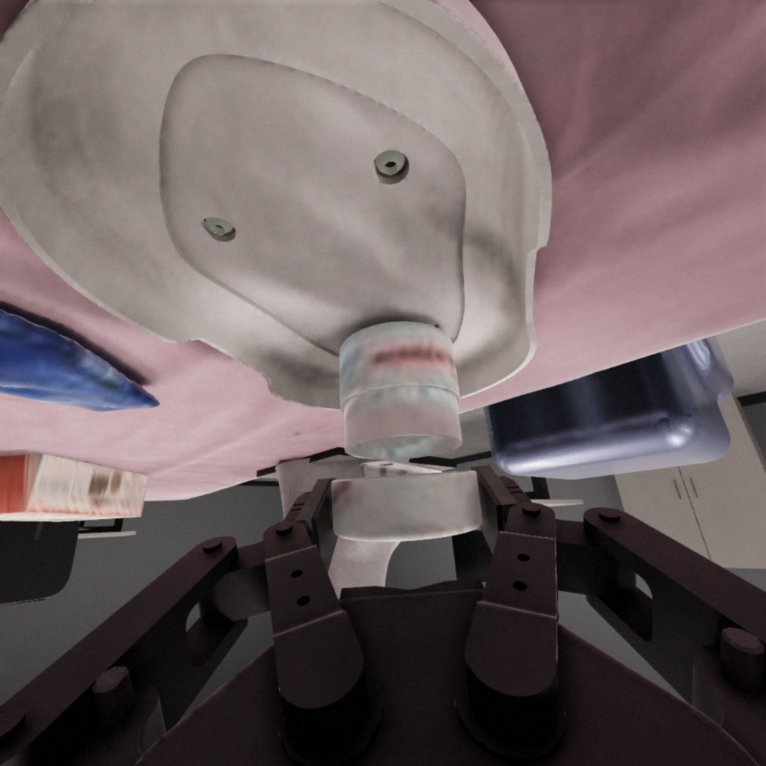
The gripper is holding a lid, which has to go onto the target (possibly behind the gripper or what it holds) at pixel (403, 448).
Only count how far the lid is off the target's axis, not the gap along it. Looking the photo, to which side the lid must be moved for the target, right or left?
Right

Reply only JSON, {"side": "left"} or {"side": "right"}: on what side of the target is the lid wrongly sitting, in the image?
{"side": "left"}

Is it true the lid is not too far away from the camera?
No

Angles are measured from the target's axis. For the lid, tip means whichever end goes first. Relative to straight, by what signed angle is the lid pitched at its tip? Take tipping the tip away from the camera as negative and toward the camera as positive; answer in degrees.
+8°

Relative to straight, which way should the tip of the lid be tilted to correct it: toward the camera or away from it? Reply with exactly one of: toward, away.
away
